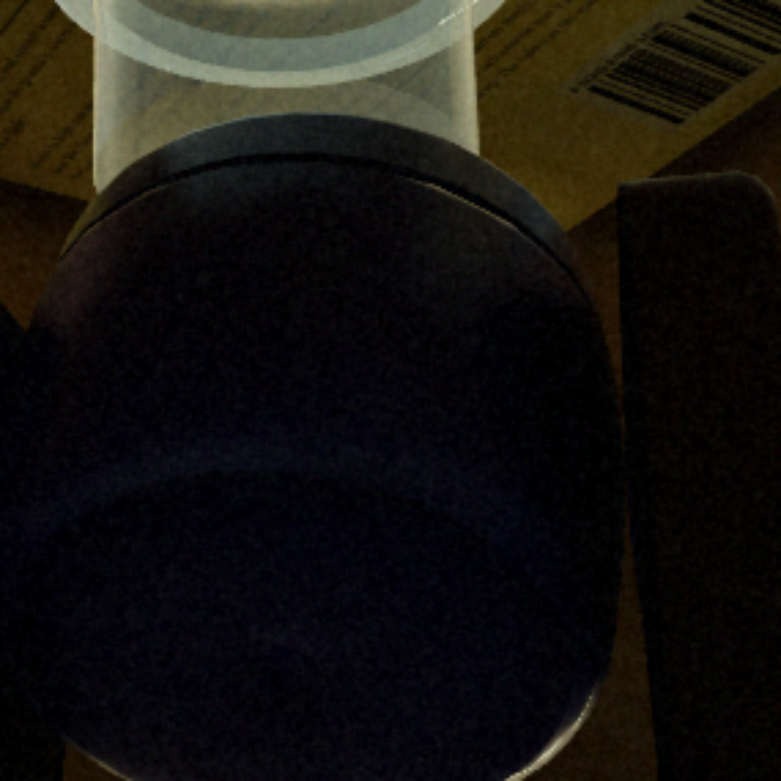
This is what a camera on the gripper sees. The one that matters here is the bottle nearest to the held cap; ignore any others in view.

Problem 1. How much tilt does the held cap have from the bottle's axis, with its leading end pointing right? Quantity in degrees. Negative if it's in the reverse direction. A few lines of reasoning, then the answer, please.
Leading end at (324, 320)
20 mm back along its center line: (290, 624)
If it were straight, that would be at (336, 693)
The difference has a component of 43.6 px left
At about 21.15 px/mm, that's 43.6 / 21.15 = 2.1 mm
Its tail end leans asin(2.1 / 20) = 6° that way, so its leading end points right
Final answer: 6

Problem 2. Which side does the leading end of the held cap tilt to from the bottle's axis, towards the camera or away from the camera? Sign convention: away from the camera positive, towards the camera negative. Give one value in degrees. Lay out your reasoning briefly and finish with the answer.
If it were straight, the held cap would be seen about 64° from end-on
It's seen about 44° from end-on
Its tail end leans 64 - 44 = 20° towards the camera, so its leading end points away from the camera
Final answer: 20

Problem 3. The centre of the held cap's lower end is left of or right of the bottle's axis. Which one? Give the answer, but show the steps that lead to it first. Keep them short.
Leading end at (324, 320), bottle at (287, 182)
Gap along the axis ≈ 9.3 mm
Pushed straight on, it lands at (320, 177)
Its miss has a component of 33.2 px right
Scale that way ≈ 16.91 px/mm
Offset = 33.2 / 16.91 = 2.0 mm
Final answer: right

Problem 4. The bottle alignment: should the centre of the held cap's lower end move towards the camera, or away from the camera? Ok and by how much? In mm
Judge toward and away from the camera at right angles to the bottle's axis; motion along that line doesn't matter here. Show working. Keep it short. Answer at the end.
Leading end at (324, 320), bottle at (287, 182)
Gap along the axis ≈ 9.3 mm
Pushed straight on, it lands at (320, 177)
Its miss has a component of 4.9 px towards the camera
Scale that way ≈ 8.76 px/mm
Offset = 4.9 / 8.76 = 0.6 mm
Final answer: 0.6 mm away

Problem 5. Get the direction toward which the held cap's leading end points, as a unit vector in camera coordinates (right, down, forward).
[0.10, -0.55, 0.83]

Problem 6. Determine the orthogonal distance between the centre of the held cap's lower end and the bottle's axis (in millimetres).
2.0
